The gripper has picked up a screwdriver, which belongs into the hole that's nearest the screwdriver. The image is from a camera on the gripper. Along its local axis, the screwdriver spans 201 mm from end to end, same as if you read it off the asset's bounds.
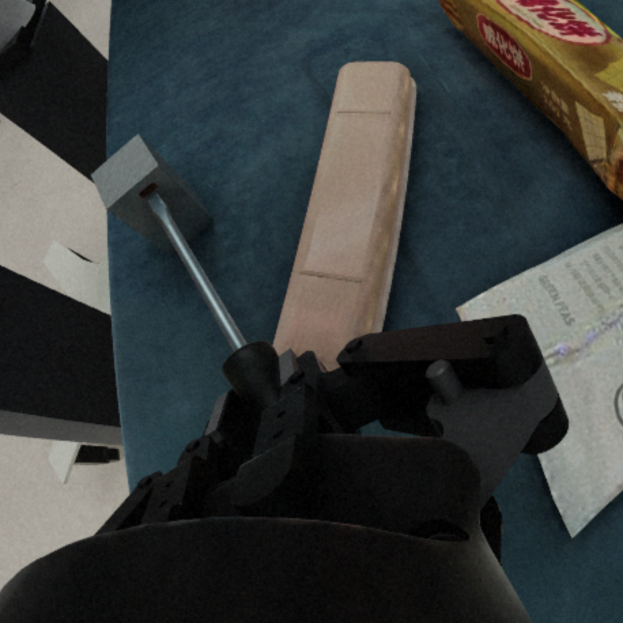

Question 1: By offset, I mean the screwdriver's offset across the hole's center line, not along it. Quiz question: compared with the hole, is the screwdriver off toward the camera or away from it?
Away from it
